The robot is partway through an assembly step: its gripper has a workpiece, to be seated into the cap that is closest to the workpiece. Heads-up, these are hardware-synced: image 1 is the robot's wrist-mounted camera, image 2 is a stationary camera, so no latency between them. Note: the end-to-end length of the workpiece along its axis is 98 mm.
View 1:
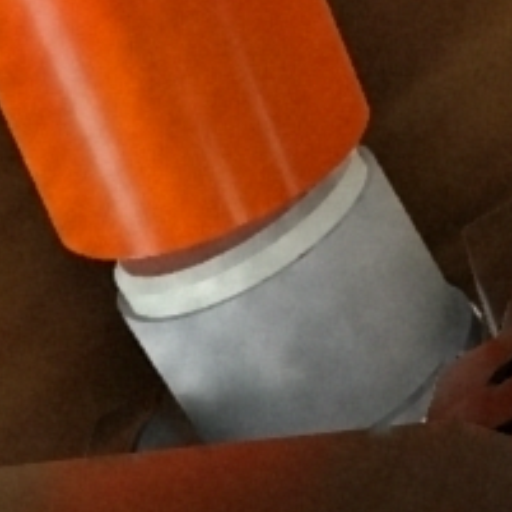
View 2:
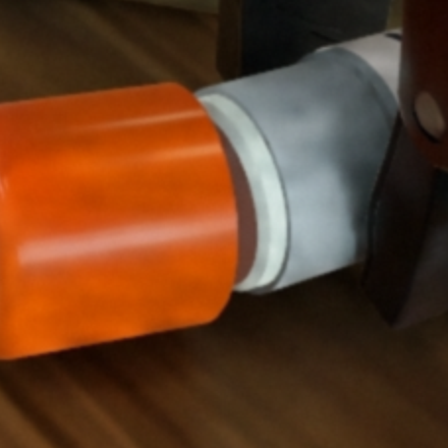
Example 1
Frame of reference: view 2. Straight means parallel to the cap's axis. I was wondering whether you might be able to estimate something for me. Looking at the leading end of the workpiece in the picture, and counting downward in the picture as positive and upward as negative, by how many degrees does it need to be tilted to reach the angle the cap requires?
-7°
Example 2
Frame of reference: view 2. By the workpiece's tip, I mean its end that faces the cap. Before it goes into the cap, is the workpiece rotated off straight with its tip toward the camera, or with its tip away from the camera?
It's rotated with its tip toward the camera.
